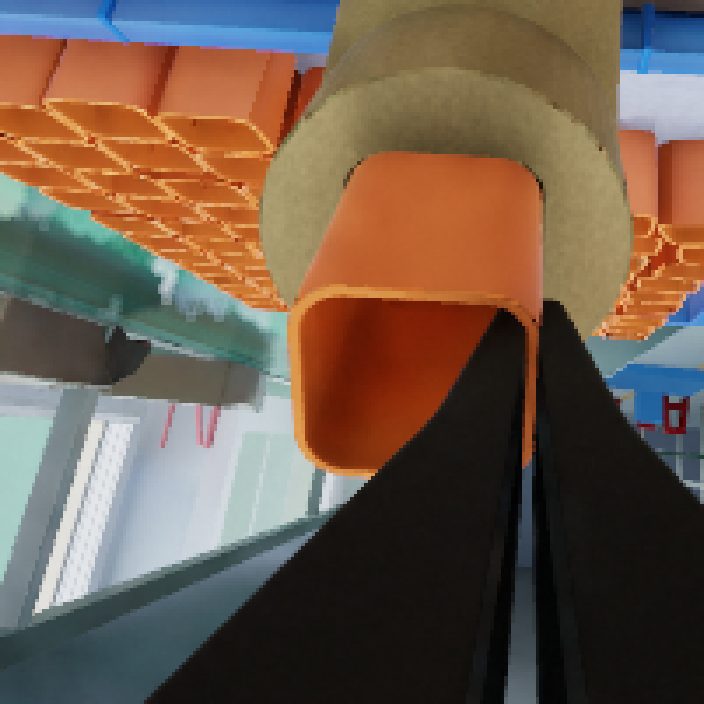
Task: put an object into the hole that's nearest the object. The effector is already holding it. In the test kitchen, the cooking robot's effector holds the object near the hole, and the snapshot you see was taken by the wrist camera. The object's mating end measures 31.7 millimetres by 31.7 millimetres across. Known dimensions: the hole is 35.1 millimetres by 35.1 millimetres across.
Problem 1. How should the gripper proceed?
Turn the object 2 deg counterclockwise, as seen from its back end. Move the object 0.0052 m away from the camera. Then slide it straight in.
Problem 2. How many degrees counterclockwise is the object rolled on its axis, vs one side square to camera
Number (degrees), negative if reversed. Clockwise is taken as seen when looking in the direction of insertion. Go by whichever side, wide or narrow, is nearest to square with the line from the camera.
8
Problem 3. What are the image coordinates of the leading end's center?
(445, 231)
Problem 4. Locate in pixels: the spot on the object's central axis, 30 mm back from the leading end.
(419, 362)
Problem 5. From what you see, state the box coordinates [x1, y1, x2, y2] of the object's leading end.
[352, 145, 542, 311]
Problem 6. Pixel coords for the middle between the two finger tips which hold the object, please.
(531, 333)
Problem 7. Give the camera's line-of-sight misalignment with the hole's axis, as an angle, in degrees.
35 deg
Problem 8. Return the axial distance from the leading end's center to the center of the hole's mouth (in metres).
0.0041 m
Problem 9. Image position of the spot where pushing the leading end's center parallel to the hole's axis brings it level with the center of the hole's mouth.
(448, 218)
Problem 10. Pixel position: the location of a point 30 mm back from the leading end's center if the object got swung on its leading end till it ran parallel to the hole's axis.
(418, 359)
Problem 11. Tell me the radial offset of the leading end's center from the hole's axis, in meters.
0.0052 m
